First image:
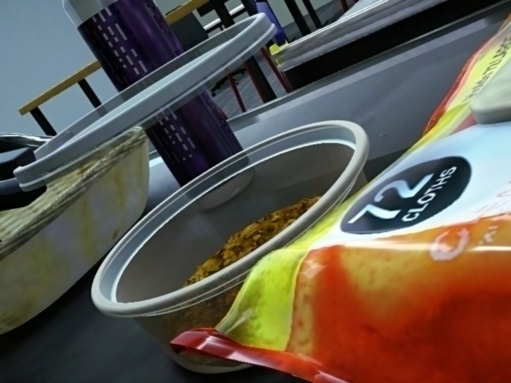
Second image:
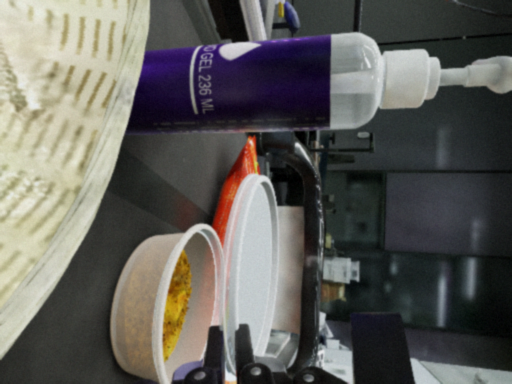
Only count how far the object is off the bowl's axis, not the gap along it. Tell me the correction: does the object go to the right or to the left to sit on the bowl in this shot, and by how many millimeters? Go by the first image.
To the right, 3.5 millimeters
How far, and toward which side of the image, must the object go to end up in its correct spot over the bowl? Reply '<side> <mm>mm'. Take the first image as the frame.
right 3.5mm
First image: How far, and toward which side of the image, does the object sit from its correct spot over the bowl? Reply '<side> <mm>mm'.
left 3.5mm
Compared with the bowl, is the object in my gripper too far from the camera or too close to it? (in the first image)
It's too far from the camera.
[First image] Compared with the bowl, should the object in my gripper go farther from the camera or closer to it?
It should go closer to the camera.
